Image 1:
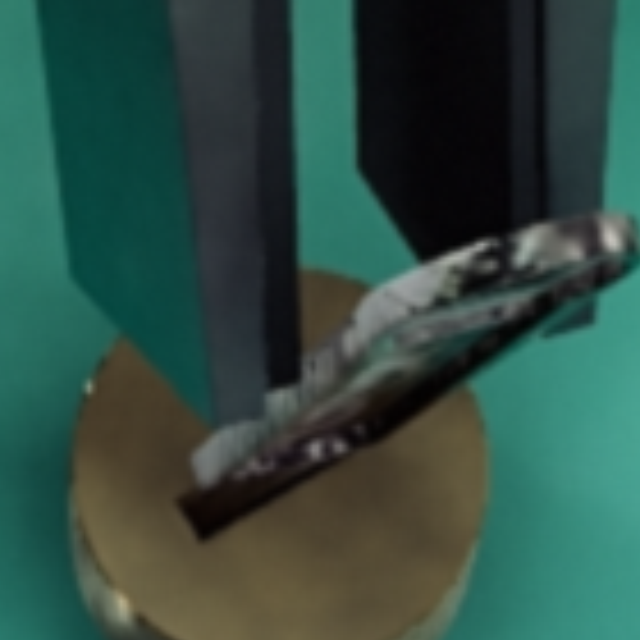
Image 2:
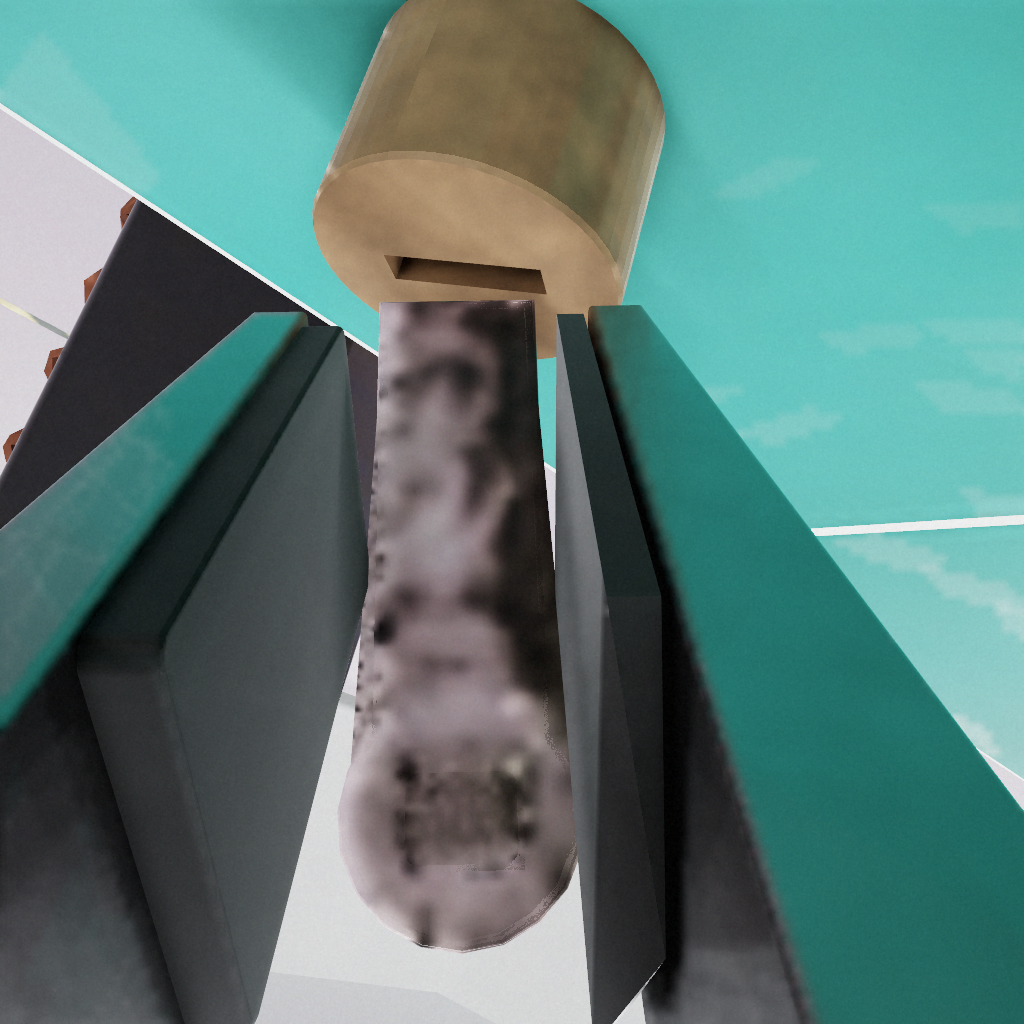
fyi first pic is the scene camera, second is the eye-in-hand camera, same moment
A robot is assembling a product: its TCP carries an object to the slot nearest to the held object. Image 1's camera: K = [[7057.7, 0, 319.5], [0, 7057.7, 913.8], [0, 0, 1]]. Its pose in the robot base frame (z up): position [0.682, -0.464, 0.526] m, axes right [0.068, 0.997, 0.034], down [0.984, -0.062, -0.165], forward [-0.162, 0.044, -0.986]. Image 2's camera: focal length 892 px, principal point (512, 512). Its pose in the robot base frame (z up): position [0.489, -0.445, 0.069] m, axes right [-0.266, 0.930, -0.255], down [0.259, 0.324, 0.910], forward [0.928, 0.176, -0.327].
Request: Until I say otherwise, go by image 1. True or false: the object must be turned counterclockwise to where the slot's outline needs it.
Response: True

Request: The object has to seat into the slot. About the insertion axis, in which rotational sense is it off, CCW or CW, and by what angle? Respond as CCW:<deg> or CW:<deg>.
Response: CW:12.8

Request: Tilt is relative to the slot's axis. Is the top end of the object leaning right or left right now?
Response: Right

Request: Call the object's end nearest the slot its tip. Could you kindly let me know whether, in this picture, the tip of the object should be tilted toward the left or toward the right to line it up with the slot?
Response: The tip should be tilted toward the right.

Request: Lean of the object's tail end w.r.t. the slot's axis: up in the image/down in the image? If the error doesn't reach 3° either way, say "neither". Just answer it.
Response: neither

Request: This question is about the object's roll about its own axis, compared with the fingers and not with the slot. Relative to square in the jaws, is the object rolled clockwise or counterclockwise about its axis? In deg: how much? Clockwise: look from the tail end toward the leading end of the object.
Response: Clockwise, 1.0°

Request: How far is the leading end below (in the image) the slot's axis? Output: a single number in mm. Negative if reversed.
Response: 0
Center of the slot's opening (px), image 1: (280, 466)
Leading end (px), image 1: (285, 449)
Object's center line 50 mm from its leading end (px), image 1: (521, 268)
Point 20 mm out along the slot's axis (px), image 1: (288, 402)
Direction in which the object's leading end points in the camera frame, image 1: [-0.32, 0.18, 0.93]
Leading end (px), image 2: (457, 306)
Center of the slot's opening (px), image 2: (464, 274)
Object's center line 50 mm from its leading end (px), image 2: (461, 869)
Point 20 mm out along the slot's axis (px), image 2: (404, 458)
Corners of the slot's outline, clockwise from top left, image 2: (383, 254), (540, 269), (546, 294), (395, 278)
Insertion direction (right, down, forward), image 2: [0.26, -0.91, 0.33]
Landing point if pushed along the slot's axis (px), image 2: (468, 273)
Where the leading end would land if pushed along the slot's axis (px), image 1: (284, 461)

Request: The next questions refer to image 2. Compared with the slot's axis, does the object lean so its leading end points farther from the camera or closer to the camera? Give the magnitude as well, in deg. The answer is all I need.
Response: Closer, 0.6°

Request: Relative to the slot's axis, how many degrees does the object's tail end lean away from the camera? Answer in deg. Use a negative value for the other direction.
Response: 0.6

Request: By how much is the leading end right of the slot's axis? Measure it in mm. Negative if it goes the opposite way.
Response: 0
